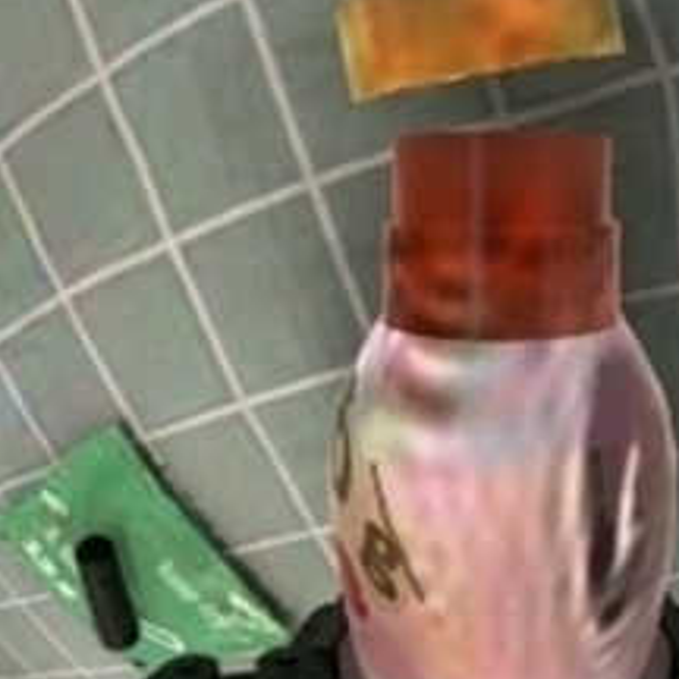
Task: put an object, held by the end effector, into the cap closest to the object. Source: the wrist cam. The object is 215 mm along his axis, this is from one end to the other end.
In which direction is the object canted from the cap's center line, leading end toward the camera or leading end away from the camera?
away
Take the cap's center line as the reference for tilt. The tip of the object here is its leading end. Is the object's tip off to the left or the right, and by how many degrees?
The right, 10°
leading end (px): (501, 133)
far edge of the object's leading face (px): (500, 139)
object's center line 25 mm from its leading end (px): (503, 281)
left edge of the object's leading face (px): (392, 138)
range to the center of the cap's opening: 10.5 cm
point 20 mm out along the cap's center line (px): (512, 186)
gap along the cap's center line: 10.9 mm
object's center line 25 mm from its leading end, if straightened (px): (529, 274)
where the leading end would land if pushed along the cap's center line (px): (488, 70)
